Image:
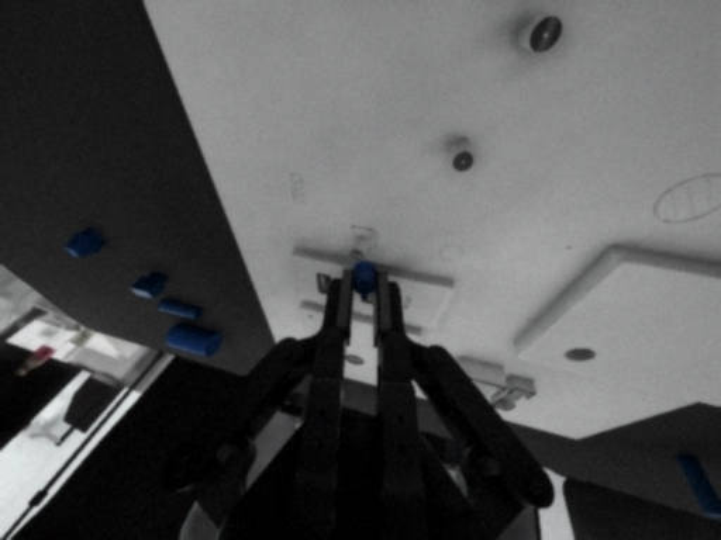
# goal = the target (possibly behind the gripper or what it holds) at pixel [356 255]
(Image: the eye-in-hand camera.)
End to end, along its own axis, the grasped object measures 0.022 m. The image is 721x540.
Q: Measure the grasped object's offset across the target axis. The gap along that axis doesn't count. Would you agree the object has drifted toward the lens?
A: No

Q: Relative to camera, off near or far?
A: Far

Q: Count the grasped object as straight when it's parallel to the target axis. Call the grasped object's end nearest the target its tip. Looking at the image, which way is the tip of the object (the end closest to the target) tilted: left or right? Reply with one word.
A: left

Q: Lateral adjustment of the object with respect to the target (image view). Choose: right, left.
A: Left
